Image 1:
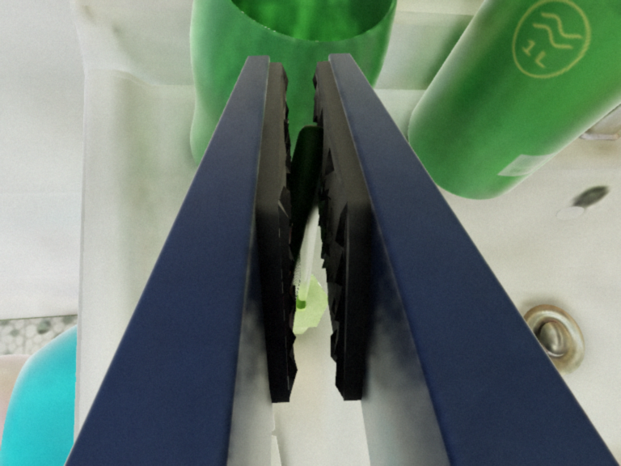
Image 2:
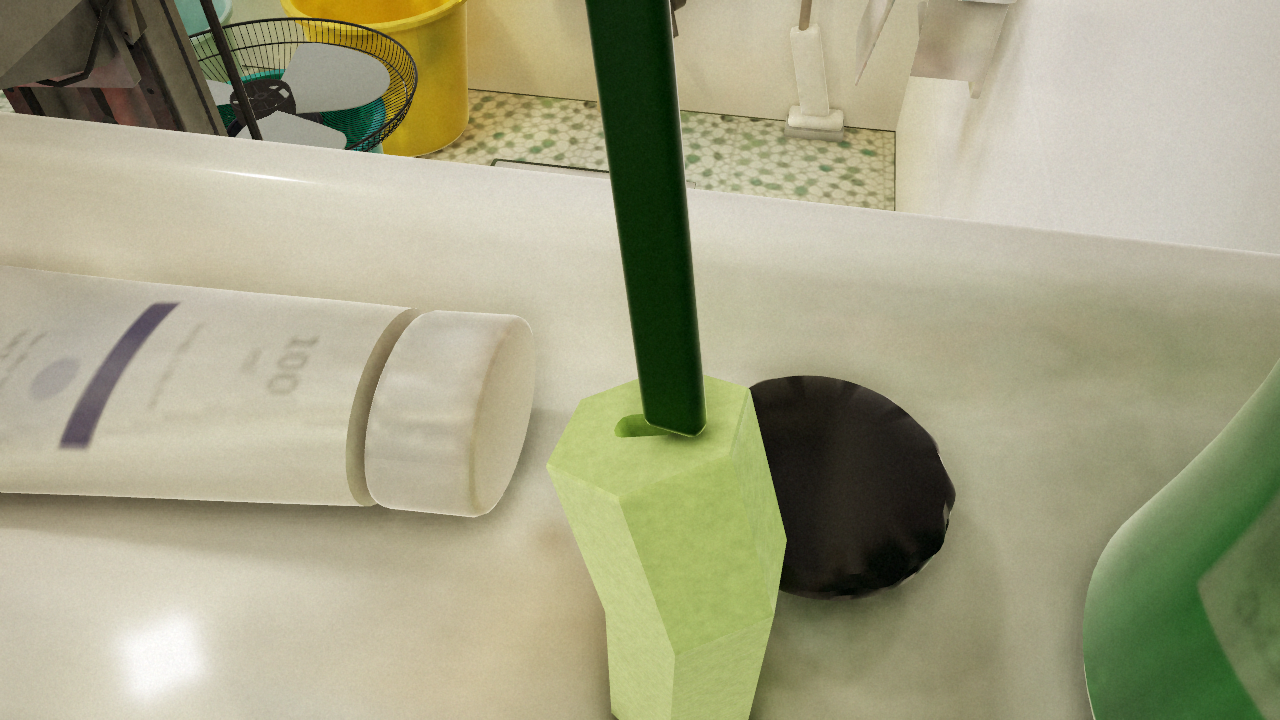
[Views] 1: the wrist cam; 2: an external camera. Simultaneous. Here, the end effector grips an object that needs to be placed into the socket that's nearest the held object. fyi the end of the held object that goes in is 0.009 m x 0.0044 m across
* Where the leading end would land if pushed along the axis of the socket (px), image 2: (677, 430)
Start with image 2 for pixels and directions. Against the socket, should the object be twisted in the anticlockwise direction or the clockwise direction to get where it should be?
anticlockwise
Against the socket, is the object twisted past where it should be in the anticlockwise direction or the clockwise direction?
clockwise
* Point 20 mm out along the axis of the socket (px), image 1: (300, 305)
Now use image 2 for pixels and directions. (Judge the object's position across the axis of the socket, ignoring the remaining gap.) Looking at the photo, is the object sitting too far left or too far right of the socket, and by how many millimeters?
Too far right, 3.7 mm
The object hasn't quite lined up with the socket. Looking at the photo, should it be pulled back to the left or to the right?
It should be pulled back to the left.
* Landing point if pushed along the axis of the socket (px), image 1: (303, 292)
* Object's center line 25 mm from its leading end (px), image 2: (657, 266)
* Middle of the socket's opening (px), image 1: (300, 302)
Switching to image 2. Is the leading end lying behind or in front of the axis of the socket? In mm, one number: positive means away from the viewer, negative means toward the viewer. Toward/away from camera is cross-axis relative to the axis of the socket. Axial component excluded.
-3.8
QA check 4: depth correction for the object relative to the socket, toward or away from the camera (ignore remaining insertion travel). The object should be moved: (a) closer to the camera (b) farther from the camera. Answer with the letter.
b
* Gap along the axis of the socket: 0.9 mm
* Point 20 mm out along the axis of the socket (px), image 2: (609, 303)
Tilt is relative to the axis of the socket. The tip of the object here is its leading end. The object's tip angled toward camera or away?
away
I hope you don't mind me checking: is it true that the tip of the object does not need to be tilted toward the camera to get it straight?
No
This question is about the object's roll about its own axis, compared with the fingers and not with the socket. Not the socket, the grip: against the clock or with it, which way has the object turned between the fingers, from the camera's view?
with
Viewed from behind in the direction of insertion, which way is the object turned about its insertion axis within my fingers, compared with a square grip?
Clockwise
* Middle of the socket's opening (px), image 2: (648, 424)
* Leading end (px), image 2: (676, 426)
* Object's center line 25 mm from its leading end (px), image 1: (303, 287)
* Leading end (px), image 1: (303, 292)
